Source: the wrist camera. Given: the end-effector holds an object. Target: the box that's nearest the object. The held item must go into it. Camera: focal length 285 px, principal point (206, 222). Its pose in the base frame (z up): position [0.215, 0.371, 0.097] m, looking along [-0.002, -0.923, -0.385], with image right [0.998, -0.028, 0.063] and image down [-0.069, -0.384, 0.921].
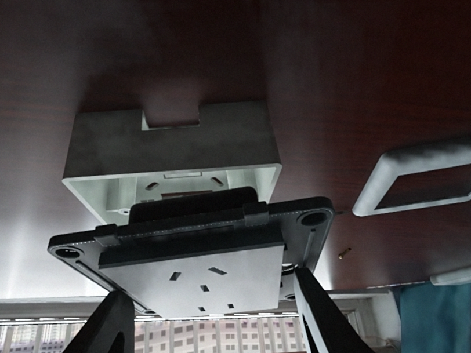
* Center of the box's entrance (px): (183, 216)
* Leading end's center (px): (204, 228)
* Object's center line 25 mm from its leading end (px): (207, 284)
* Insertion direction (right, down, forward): [-0.06, -0.92, 0.39]
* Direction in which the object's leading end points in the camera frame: [-0.05, -0.85, 0.53]
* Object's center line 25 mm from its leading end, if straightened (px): (207, 287)
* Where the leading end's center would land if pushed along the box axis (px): (201, 192)

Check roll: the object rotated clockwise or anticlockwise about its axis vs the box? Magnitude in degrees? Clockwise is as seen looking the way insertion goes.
Anticlockwise, 8°

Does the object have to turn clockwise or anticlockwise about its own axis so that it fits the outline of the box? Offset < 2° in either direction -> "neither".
Clockwise

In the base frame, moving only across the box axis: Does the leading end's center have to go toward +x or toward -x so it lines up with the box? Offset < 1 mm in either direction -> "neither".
-x

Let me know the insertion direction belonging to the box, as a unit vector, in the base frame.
[0.00, 0.00, -1.00]

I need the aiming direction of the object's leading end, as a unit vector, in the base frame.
[0.00, -0.16, -0.99]

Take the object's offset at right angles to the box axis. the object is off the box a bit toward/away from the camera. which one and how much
toward, 25.9 mm

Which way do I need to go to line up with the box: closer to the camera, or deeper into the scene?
Deeper into the scene.

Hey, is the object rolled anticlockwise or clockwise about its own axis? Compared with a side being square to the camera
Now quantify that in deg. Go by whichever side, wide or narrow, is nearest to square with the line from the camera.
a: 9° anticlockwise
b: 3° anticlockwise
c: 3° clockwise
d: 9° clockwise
a

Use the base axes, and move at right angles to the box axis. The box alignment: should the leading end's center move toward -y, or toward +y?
-y

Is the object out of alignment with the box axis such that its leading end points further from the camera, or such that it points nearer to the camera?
Further

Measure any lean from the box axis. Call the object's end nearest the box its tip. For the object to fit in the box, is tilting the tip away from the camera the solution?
No

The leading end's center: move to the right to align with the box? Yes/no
No

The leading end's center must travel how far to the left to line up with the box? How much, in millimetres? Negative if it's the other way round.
+9.7
